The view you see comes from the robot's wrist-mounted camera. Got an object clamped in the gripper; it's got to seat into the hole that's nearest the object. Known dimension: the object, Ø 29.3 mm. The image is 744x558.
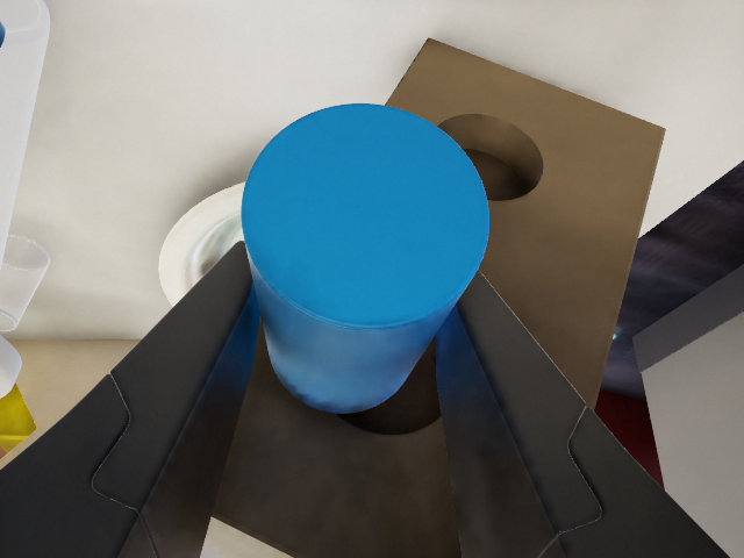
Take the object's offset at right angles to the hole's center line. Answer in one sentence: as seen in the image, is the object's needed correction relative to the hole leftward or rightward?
Its needed correction is rightward.

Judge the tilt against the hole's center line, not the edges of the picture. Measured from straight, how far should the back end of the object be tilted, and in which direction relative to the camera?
15°, away from the camera

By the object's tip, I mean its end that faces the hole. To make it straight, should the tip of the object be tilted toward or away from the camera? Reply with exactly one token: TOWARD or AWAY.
TOWARD

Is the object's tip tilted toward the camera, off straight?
No.
